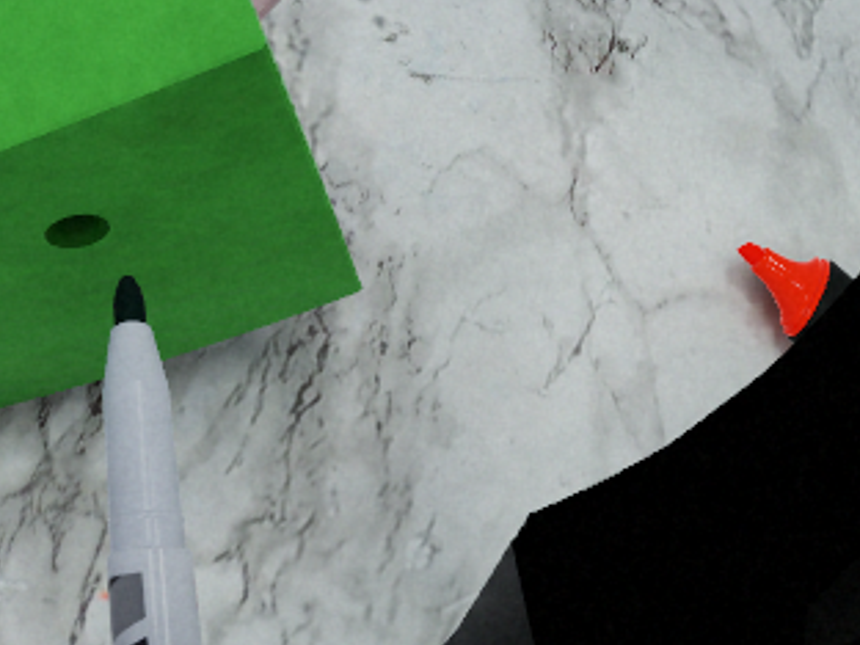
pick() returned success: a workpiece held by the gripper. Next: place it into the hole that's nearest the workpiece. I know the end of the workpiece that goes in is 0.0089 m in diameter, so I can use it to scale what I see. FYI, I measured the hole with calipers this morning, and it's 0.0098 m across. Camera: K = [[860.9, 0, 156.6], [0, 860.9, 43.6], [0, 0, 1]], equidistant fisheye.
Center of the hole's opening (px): (77, 231)
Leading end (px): (126, 275)
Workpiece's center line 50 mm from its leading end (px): (155, 632)
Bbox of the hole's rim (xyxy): [44, 214, 109, 248]
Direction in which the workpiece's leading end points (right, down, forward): [-0.08, -0.69, 0.71]
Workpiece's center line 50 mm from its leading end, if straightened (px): (206, 627)
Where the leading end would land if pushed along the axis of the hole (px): (115, 220)
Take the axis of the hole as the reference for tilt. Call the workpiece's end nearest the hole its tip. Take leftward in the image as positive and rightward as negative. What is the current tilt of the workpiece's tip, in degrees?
-7°
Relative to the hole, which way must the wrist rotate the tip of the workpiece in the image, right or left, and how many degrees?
Left, 7 degrees
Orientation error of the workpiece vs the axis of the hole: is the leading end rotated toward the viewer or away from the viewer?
Away
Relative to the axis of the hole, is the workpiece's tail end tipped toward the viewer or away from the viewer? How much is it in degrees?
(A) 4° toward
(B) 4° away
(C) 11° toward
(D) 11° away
A
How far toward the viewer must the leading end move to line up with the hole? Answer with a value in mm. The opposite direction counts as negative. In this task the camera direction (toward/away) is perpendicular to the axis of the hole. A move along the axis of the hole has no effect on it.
-1.3
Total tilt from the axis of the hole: 8°
